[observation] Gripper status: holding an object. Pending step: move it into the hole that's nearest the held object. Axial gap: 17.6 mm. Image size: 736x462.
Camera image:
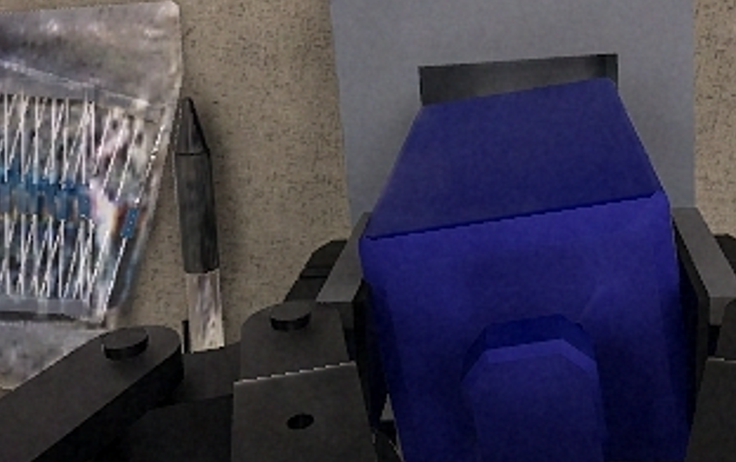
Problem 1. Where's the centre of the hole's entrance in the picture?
(523, 155)

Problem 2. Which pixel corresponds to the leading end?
(530, 182)

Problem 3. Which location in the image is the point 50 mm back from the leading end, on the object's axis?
(533, 276)

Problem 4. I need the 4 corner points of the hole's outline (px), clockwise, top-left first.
(417, 66), (617, 51), (623, 238), (432, 256)

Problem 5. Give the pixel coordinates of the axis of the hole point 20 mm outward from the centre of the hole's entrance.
(533, 181)

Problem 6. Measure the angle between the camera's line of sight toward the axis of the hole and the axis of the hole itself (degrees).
18°

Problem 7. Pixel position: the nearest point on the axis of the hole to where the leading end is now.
(532, 178)

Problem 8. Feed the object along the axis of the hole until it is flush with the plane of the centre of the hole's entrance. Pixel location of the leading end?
(522, 159)

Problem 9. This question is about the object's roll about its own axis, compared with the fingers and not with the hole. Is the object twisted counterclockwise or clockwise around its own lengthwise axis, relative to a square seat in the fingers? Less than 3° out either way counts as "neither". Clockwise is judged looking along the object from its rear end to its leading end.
Counterclockwise

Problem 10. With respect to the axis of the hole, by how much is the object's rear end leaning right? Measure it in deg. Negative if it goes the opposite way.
-6

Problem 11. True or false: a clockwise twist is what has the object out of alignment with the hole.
False

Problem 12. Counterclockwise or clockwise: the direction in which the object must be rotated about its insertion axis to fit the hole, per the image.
clockwise
